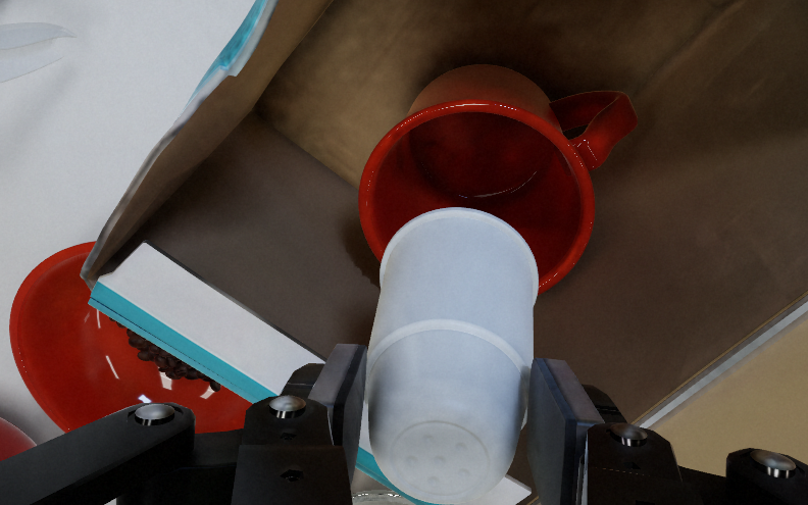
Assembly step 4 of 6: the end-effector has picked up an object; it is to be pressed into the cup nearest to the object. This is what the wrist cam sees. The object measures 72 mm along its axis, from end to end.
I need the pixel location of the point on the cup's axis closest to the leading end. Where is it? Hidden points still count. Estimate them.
[462, 314]
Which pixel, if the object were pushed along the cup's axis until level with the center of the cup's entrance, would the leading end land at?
[470, 182]
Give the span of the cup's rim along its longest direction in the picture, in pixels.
217 px
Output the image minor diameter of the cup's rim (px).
189 px
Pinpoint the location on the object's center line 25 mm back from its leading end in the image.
[453, 325]
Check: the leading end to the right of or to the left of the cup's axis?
left
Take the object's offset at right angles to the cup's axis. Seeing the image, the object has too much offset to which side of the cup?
The left
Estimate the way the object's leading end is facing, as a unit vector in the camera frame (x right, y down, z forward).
[0.13, -0.37, 0.92]
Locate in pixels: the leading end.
[458, 276]
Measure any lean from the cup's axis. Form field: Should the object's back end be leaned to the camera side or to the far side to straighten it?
The back end should be leaned 4° to the far side.
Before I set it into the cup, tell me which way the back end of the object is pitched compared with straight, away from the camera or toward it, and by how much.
Toward the camera by 4°
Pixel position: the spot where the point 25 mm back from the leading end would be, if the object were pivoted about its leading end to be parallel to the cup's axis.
[451, 329]
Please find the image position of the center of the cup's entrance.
[473, 213]
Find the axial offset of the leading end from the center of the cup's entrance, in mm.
63.9 mm
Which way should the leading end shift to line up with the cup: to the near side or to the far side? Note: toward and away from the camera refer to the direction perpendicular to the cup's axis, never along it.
far side
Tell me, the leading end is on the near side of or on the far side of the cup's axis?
near side
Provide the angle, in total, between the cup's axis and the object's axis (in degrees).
4°
